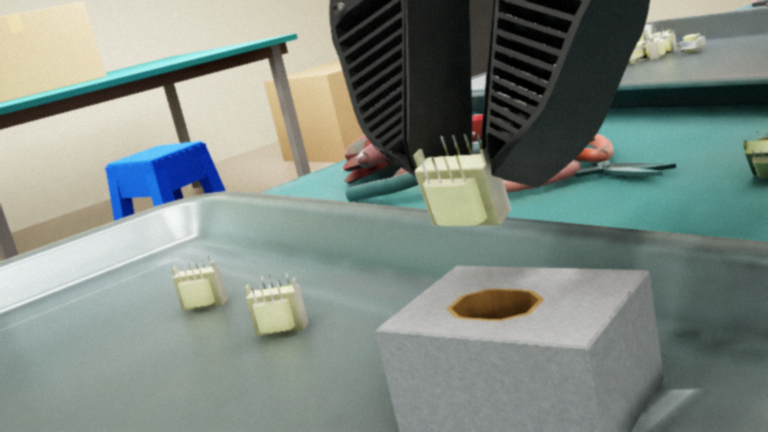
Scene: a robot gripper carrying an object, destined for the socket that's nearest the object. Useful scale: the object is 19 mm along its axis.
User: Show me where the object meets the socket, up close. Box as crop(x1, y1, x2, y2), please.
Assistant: crop(400, 122, 710, 432)
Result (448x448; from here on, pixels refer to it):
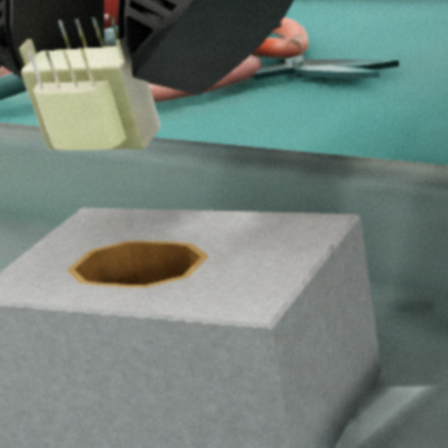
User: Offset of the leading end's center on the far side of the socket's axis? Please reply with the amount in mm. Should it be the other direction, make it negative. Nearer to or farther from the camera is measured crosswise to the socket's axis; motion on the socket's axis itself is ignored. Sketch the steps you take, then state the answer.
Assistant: Leading end at [104, 139], socket at [136, 263]
Gap along the axis ≈ 21.8 mm
Pushed straight in, it lands at [129, 266]
Its miss has a component of 2.5 px nearer to the camera
Scale that way ≈ 2.44 px/mm
Offset = 2.5 / 2.44 = 1.0 mm
Final answer: -1.0
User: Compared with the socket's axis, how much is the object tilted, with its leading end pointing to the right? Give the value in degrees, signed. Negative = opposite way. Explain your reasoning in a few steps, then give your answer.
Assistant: Leading end at [104, 139]
10 mm back along its center line: [86, 83]
If it were straight, that would be at [92, 78]
The difference has a component of 6.8 px to the left
At about 6.58 px/mm, that's 6.8 / 6.58 = 1.0 mm
Its upper end leans asin(1.0 / 10) = 6° that way, so its leading end points to the right
Final answer: 6
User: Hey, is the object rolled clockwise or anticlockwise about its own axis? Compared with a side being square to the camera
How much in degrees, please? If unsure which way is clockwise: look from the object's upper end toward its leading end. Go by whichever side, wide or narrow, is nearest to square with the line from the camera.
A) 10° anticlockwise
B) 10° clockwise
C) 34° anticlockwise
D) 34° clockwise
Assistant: D
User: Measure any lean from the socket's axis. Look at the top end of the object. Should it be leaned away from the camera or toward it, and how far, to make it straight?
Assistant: Away from the camera, 11 degrees
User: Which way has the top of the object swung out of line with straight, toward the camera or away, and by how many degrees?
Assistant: Toward the camera, 11°
